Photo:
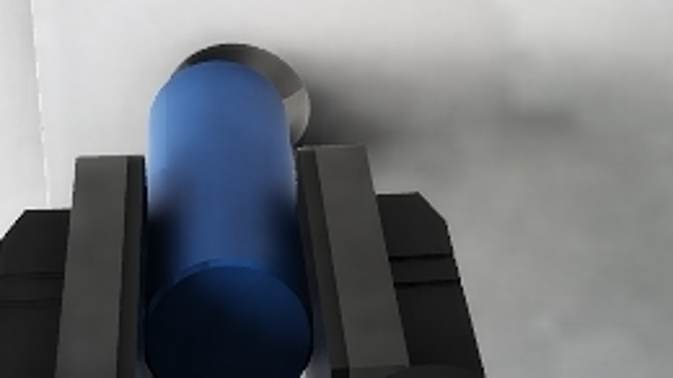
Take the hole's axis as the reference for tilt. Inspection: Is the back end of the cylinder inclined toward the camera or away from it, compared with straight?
The back end is inclined 11° toward the camera.
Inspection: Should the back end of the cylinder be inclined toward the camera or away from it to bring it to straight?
The back end should be inclined 11° away from the camera.
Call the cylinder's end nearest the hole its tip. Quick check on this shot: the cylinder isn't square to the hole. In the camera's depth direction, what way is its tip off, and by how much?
Away from the camera, 11°
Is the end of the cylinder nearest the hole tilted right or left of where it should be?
left
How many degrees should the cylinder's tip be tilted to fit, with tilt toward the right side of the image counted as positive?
7°
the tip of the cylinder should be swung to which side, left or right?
right
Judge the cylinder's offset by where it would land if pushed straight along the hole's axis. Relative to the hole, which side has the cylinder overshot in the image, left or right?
Left
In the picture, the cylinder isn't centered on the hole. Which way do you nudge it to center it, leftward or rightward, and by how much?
Rightward, 1.8 mm
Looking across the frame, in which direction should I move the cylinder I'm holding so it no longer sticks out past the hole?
To the right.
